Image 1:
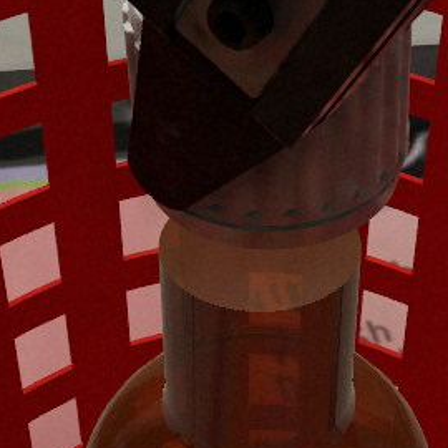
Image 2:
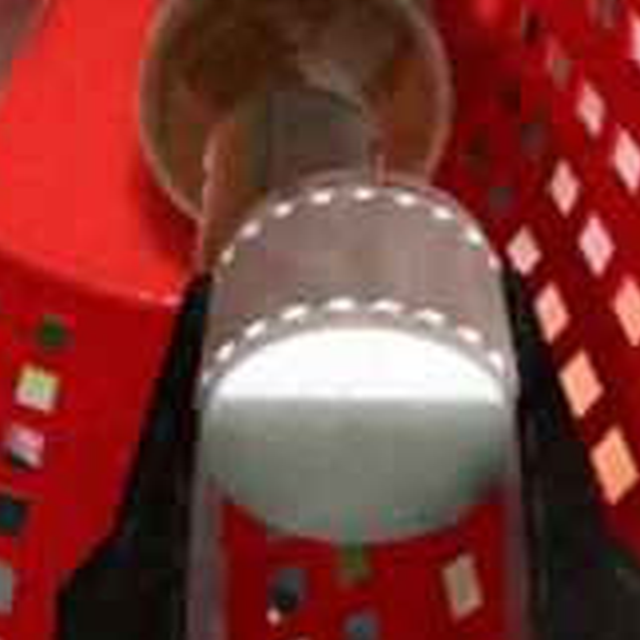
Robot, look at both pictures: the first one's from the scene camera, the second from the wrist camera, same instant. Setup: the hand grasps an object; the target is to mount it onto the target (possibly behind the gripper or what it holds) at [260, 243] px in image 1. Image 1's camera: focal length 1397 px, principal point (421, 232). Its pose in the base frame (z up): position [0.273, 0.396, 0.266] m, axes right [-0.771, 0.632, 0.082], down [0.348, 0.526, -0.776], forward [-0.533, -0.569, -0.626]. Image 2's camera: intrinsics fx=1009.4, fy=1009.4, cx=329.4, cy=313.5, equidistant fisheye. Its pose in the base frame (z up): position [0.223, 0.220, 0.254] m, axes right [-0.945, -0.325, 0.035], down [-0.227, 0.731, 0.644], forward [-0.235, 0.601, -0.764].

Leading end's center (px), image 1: (273, 165)
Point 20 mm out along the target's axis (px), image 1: (262, 103)
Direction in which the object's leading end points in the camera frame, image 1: [-0.05, 0.74, 0.67]
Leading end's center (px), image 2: (358, 282)
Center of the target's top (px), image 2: (294, 278)
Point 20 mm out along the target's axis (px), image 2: (296, 396)
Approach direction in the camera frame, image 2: [-0.03, -0.64, 0.76]
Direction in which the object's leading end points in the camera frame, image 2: [0.03, -0.64, 0.77]
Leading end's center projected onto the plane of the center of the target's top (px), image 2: (356, 252)
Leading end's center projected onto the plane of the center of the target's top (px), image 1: (272, 202)
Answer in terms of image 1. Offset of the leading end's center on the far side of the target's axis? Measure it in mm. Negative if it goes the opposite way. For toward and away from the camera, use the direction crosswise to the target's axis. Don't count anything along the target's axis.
+8.0
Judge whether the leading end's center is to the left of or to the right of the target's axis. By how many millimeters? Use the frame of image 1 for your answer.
Right, 1.4 mm
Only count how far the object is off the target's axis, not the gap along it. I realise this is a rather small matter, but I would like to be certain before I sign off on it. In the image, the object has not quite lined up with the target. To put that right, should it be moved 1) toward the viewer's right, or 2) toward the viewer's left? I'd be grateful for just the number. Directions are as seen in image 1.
2
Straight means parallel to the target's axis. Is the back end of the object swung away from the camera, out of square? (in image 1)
No
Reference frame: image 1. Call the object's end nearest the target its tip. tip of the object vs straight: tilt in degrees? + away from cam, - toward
+2.7°
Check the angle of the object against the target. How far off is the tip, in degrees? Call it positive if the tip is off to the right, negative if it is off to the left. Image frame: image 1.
+2.2°
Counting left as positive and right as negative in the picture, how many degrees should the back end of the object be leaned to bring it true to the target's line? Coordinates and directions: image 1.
-2.2°
